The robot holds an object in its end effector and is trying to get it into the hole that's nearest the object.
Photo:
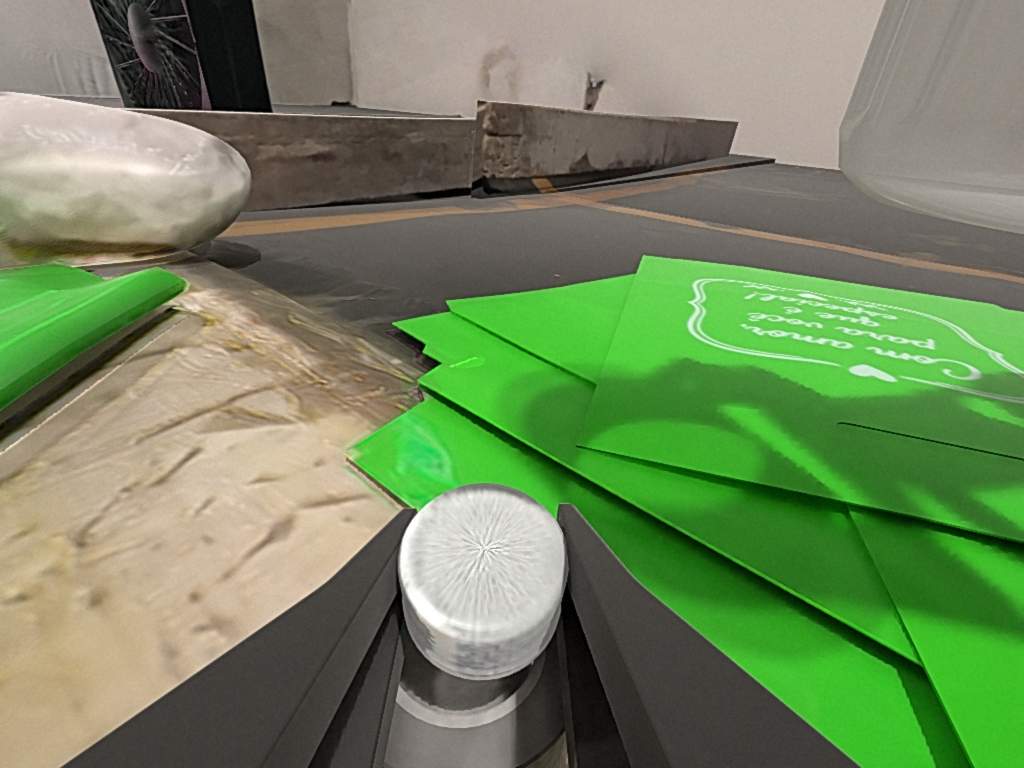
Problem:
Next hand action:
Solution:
Tilt the object's top 13° to the far side, pivoting on its leading end. Move the object 4 mm left and 3 mm to the far side. Then slide it straight in.
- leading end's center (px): x=483, y=593
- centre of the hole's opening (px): x=463, y=638
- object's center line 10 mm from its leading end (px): x=483, y=569
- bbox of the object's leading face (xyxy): [403, 525, 560, 680]
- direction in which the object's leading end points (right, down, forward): [-0.05, 0.73, 0.68]
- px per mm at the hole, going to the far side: 4.1
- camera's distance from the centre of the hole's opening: 12.7 cm
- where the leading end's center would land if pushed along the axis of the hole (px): x=480, y=650
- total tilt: 14°
